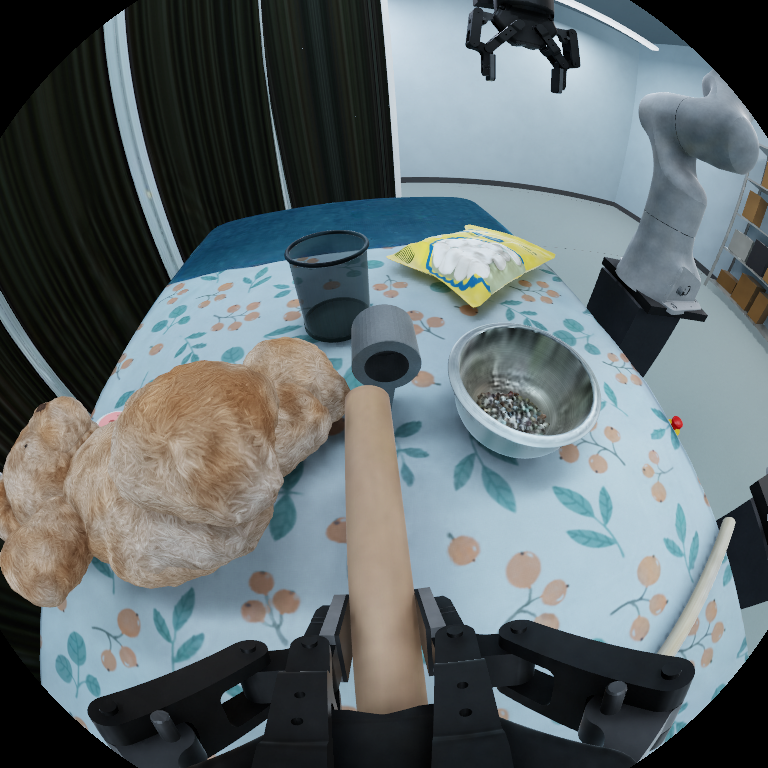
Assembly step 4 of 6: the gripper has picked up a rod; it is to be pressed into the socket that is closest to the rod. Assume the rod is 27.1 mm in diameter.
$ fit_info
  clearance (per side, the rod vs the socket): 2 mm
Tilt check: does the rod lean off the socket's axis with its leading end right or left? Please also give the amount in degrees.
left, 1°
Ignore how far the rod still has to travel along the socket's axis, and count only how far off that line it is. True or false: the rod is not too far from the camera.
True
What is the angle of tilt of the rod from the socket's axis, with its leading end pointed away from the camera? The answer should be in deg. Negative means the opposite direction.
5
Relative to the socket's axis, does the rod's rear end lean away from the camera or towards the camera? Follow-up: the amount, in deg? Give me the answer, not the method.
towards, 5°
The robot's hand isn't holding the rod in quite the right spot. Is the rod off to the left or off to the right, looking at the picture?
It's off to the left.
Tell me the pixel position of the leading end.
(367, 400)
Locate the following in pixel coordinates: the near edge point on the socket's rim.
(386, 350)
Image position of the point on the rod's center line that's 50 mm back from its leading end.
(371, 471)
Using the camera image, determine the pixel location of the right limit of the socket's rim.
(409, 365)
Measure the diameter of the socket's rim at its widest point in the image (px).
45 px
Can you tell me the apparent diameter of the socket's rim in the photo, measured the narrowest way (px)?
31 px
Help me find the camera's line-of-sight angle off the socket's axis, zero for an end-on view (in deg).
46°
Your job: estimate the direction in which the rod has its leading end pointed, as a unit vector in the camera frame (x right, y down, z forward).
[-0.08, -0.69, 0.72]
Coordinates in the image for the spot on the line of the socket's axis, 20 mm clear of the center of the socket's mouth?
(389, 389)
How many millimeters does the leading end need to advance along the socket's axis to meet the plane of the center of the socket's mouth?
32.8 mm
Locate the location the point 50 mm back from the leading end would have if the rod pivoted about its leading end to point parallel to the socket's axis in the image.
(371, 475)
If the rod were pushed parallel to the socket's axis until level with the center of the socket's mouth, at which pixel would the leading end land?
(365, 362)
